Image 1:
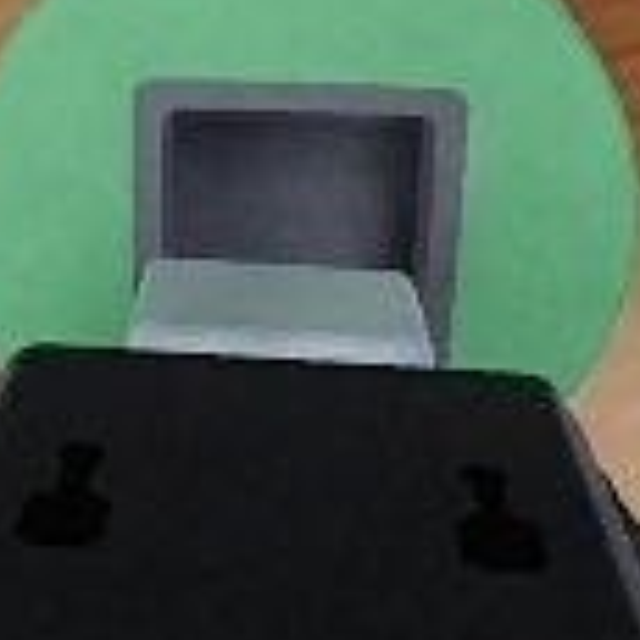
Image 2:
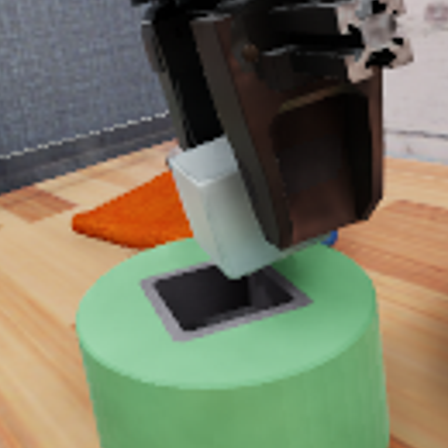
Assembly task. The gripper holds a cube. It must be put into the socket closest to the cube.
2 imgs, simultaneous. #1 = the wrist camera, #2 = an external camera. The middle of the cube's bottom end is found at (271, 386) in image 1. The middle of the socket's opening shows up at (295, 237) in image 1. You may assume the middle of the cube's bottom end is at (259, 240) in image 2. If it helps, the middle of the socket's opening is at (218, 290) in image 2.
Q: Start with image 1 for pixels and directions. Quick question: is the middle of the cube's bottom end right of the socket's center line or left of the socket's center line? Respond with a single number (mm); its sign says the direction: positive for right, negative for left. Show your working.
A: Leading end at (271, 386), socket at (295, 237)
Gap along the axis ≈ 10.6 mm
Pushed straight in, it lands at (272, 337)
Its miss has a component of 22.3 px left
Scale that way ≈ 10.04 px/mm
Offset = 22.3 / 10.04 = 2.2 mm
So: -2.2
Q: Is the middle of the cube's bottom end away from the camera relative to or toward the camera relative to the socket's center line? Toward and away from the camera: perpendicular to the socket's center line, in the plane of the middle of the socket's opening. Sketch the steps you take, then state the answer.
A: Image 1: leading end at (271, 386), socket at (295, 237)
Image 2: leading end at (259, 240), socket at (218, 290)
Let g be the gap along the axis, d the offset away from image 1's camera, and s the offset to the right in image 1
s ≈ -2.2 mm
In image 1 it looks 14.3 mm out along the axis: 0.39 g + 0.92 d + 0.02 s = 14.3
In image 2 it looks 10.1 mm out along the axis: 0.88 g + 0.16 d + 0.44 s = 10.1
Solving: g = 10.6 mm, d = 11.1 mm
So: Away
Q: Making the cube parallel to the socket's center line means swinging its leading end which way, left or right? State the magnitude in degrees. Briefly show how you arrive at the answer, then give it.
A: Leading end at (271, 386)
10 mm back along its center line: (270, 421)
If it were straight, that would be at (270, 439)
The difference has a component of 0.1 px right
At about 11.19 px/mm, that's 0.1 / 11.19 = 0.0 mm
Its rear end leans asin(0.0 / 10) = 0° that way
So: 0°
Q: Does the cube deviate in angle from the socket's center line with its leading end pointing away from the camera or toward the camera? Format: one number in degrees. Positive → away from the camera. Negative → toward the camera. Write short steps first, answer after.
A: If it were straight, the cube would be seen about 28° from end-on
It's seen about 18° from end-on
Its rear end leans 28 - 18 = 10° toward the camera, so its leading end points away from the camera
So: 10
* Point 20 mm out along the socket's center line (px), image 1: (296, 326)
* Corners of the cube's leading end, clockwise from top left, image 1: (146, 253), (413, 269), (390, 512), (137, 498)
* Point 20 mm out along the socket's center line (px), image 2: (206, 211)
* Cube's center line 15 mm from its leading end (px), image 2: (241, 182)
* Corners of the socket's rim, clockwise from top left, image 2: (150, 281), (245, 256), (297, 300), (184, 333)
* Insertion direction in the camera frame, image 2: [0.17, 0.97, 0.19]
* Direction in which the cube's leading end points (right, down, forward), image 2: [0.33, 0.92, 0.23]
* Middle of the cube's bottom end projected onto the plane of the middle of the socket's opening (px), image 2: (265, 281)
